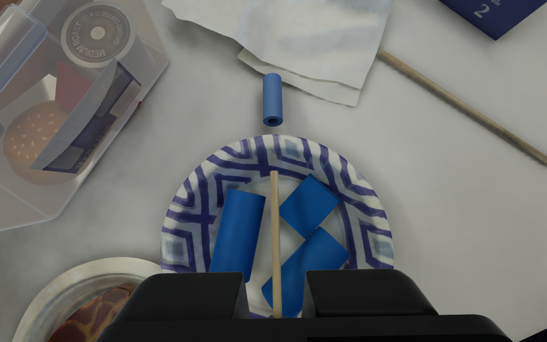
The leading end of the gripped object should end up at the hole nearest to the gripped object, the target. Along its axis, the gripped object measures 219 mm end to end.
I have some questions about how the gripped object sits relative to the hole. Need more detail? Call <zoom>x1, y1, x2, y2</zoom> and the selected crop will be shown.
<zoom>220, 100, 350, 230</zoom>
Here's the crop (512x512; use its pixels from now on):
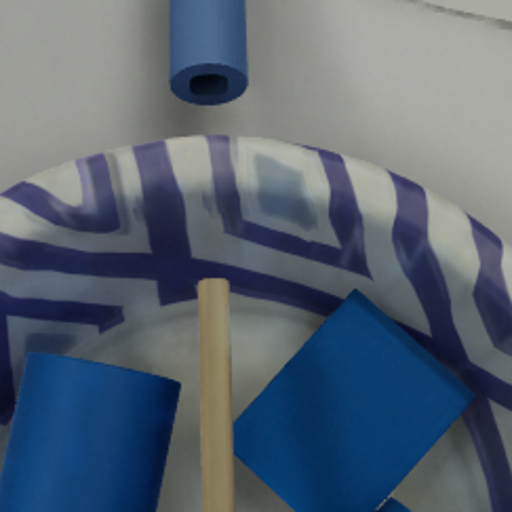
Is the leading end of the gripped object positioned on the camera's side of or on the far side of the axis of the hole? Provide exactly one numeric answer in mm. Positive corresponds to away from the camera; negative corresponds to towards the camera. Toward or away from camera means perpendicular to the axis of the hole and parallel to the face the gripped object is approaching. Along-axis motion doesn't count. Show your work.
Leading end at (213, 282), hole at (208, 85)
Gap along the axis ≈ 40.9 mm
Pushed straight in, it lands at (209, 75)
Its miss has a component of 9.6 px towards the camera
Scale that way ≈ 2.92 px/mm
Offset = 9.6 / 2.92 = 3.3 mm
Answer: -3.3
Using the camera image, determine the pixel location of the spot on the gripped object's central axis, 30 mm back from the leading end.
(217, 459)
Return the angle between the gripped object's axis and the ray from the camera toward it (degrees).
71 deg
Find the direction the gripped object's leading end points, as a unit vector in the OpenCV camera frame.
[-0.02, -0.95, 0.32]
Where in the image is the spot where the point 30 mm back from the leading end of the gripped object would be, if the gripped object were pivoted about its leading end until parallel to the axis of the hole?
(217, 459)
